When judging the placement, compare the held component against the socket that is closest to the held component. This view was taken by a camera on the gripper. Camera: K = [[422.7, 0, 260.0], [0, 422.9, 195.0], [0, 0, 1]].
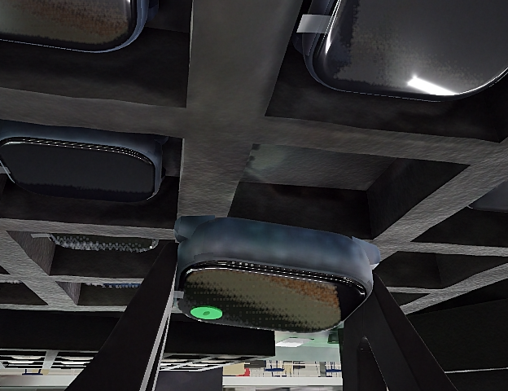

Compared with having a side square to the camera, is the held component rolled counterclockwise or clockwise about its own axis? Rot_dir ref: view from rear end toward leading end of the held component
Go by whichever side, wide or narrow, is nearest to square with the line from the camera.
clockwise
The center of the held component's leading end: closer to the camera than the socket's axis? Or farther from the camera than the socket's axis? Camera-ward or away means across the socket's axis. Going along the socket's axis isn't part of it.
closer
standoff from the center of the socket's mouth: 20.1 mm
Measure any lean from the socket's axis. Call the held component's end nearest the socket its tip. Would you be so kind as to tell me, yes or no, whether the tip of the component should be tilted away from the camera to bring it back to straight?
No
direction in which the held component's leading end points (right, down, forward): [0.04, -0.80, 0.60]
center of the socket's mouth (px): (326, 203)
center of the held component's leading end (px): (269, 252)
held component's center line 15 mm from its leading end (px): (267, 308)
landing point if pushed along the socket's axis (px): (267, 182)
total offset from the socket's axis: 23.1 mm
